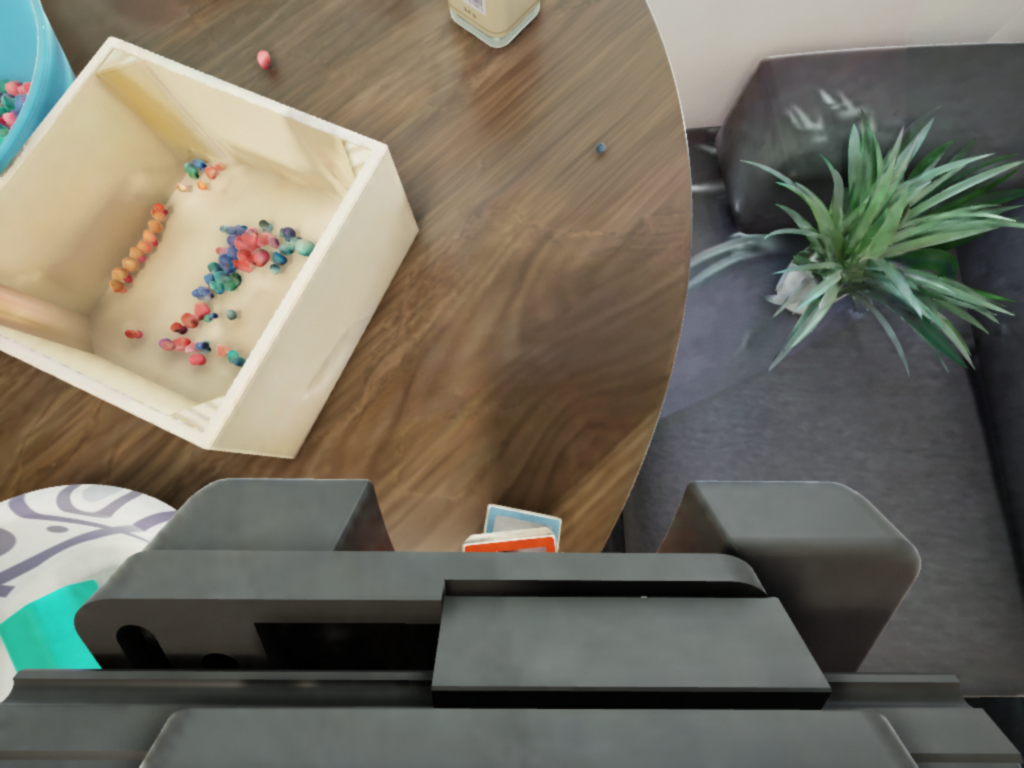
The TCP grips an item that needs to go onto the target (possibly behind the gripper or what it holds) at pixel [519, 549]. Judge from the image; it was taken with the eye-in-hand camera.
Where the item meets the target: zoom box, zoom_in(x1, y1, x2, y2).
zoom_in(410, 440, 640, 670)
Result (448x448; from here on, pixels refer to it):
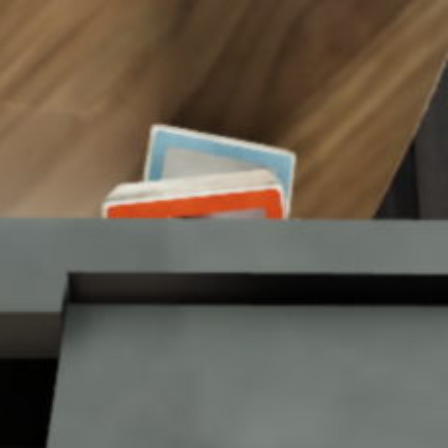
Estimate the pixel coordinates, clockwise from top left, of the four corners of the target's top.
[155, 129], [296, 154], [274, 301], [129, 273]
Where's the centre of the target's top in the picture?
[213, 213]
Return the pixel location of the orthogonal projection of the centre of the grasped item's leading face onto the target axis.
[214, 218]
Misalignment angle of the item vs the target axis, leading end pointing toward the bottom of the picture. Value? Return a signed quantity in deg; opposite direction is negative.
-1
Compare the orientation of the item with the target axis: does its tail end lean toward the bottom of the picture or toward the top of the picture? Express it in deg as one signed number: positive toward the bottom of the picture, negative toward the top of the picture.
1
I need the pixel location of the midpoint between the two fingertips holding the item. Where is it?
[198, 239]
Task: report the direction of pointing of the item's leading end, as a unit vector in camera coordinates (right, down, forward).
[0.00, 0.19, 0.98]
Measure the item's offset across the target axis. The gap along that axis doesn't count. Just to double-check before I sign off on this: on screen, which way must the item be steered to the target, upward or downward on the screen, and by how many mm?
Upward, 7.2 mm
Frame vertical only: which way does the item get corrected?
Toward the top
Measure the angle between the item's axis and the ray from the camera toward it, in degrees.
12
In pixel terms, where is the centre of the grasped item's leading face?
[200, 259]
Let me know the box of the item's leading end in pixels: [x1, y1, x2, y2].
[115, 167, 288, 354]
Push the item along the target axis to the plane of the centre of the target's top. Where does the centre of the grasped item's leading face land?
[201, 252]
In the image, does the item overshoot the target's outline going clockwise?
No.
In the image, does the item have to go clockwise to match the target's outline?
Yes.
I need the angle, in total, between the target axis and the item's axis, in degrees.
1
